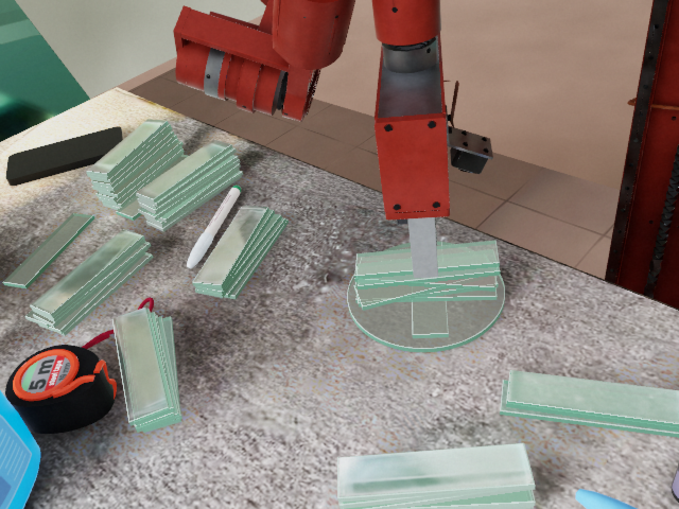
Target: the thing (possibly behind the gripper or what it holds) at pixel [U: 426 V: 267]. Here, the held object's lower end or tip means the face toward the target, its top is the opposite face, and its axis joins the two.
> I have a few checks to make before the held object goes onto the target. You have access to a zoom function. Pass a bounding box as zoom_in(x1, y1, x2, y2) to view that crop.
zoom_in(240, 110, 530, 400)
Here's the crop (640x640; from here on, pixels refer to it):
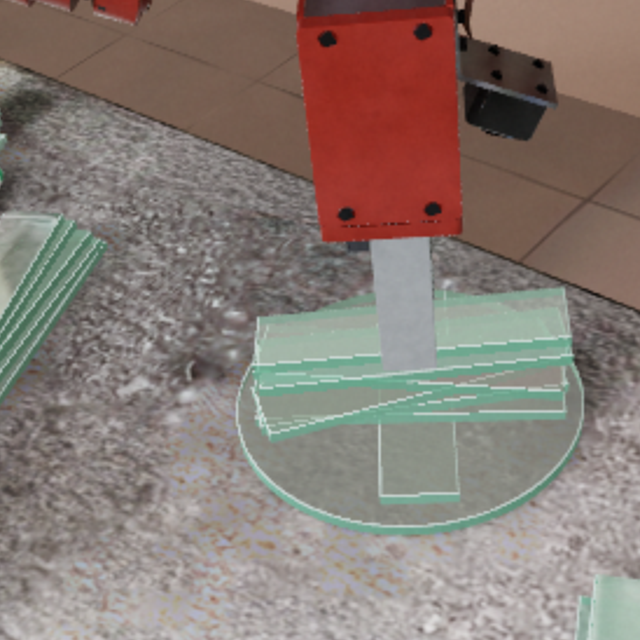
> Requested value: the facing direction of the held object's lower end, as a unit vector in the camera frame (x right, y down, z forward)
[0.20, 0.76, 0.62]
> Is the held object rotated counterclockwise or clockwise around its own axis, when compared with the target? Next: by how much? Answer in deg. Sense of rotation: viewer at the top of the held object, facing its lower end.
6° clockwise
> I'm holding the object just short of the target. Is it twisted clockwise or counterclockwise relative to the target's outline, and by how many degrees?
Clockwise, 6 degrees.
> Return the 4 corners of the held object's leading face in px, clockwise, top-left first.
(259, 325), (564, 295), (571, 345), (255, 374)
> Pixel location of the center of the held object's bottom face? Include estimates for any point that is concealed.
(409, 335)
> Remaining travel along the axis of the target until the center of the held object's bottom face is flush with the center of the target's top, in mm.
6.3 mm
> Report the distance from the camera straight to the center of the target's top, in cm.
57.7 cm
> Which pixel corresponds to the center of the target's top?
(410, 346)
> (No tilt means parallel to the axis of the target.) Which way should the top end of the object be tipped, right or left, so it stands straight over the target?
It should be tipped right.
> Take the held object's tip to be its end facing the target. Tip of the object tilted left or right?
Right
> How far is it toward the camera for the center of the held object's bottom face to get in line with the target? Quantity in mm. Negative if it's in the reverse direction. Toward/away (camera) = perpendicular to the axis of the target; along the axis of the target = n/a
-0.1
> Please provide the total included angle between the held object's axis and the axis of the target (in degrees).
4
